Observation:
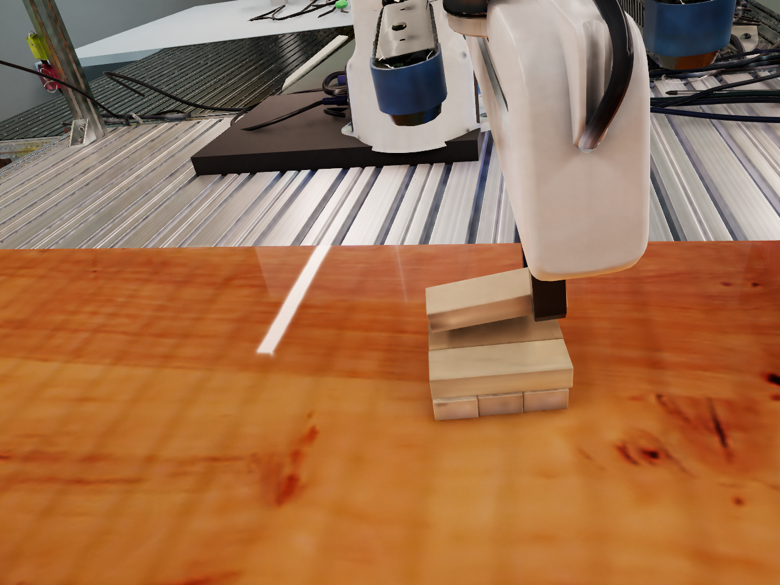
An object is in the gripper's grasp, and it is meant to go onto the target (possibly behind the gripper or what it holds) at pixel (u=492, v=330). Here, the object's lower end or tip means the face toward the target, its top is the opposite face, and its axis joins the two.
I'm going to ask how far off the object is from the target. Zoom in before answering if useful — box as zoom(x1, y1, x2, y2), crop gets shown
zoom(380, 230, 610, 460)
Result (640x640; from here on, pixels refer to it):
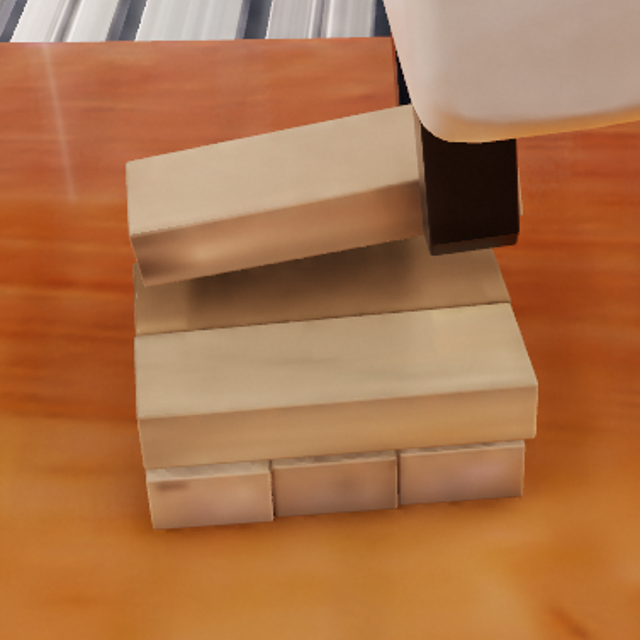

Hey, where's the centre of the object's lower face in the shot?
[322, 215]

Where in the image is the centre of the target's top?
[313, 279]

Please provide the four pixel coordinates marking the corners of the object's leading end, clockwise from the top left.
[140, 213], [497, 142], [524, 217], [144, 289]

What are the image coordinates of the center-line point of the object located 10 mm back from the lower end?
[314, 178]

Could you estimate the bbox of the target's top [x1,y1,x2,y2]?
[130, 226, 513, 335]

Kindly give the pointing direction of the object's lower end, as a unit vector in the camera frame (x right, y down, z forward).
[0.27, 0.76, 0.59]

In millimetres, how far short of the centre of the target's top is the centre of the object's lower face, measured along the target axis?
14.1 mm

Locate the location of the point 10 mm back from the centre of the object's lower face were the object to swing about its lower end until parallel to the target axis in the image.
[320, 175]

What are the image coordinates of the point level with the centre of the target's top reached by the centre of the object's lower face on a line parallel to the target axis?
[325, 269]

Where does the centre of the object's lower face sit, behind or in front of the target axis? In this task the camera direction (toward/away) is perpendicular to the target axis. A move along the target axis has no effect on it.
behind

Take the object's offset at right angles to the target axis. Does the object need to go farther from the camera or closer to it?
Closer to the camera, by 3.4 mm.

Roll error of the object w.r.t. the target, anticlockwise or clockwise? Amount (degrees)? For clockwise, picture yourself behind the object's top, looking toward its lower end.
0 deg

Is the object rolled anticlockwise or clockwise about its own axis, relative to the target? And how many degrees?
0 deg

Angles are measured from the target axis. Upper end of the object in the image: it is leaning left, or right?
left

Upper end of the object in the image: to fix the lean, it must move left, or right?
right

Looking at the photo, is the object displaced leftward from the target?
No

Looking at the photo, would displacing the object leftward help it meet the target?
Yes

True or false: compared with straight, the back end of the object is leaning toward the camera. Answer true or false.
true

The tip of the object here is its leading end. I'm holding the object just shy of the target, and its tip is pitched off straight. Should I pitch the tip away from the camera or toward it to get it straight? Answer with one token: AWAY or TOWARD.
TOWARD
